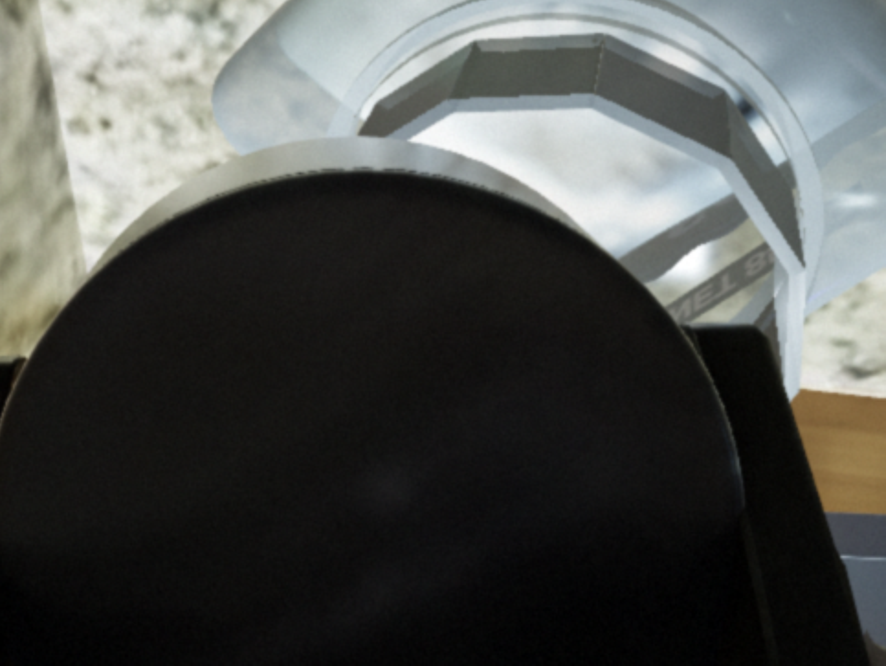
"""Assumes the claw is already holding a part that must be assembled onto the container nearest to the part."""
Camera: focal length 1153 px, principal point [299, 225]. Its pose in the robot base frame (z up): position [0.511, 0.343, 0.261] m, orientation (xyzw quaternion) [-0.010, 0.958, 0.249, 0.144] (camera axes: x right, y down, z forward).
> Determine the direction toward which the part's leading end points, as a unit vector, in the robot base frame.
[0.27, 0.31, -0.91]
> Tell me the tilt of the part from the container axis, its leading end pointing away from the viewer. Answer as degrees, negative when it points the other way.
22
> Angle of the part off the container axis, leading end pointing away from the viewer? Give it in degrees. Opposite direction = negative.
22
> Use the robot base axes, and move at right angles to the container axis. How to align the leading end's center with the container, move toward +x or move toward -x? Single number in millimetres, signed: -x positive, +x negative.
13
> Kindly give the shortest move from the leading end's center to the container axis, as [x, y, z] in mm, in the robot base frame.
[-13.5, -2.2, 0.0]
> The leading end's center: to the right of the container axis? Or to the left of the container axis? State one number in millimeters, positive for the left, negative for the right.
13
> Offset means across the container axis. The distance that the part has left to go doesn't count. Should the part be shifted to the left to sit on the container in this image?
No
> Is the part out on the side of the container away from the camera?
Yes
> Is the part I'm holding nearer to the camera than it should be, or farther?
It's farther than it should be.
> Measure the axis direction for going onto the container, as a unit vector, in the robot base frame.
[0.00, 0.00, -1.00]
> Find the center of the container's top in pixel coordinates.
[534, 324]
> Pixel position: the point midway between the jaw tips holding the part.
[349, 369]
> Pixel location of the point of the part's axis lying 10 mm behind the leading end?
[357, 499]
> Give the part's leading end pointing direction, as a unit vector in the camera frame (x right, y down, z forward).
[0.01, -0.19, 0.98]
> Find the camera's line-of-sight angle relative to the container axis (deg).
34 degrees
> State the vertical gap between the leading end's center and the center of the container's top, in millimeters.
20 mm
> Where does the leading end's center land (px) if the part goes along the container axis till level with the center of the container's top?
[400, 327]
